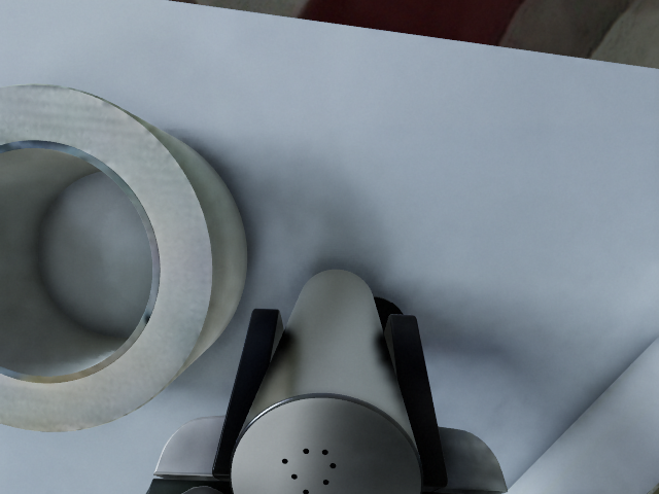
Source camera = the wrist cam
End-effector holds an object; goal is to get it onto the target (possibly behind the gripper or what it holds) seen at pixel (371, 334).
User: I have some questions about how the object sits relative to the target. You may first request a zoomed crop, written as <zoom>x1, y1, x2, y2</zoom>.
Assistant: <zoom>110, 114, 490, 494</zoom>
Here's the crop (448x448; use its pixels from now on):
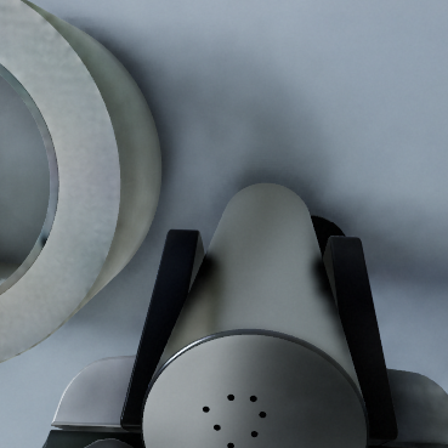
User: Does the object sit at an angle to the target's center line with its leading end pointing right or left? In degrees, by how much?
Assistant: 1.3 deg right
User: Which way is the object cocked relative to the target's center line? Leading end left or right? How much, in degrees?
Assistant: 1.3 deg right
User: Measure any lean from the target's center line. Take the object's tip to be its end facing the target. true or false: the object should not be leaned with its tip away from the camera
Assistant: false
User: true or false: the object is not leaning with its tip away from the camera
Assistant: true
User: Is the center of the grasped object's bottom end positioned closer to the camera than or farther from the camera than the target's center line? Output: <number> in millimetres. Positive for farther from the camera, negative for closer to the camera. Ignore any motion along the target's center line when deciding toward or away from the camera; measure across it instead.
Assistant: -15.8
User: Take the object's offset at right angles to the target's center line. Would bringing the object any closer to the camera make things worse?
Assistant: Yes
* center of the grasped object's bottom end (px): [266, 226]
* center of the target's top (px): [307, 259]
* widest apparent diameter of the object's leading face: 90 px
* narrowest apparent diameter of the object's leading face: 85 px
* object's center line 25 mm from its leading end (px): [264, 259]
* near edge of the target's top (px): [301, 215]
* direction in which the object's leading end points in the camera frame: [0.04, -0.17, 0.98]
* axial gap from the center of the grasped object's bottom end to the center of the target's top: 6.4 mm
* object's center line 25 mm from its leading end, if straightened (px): [265, 250]
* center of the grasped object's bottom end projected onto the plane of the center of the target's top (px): [266, 222]
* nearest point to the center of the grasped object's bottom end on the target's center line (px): [309, 265]
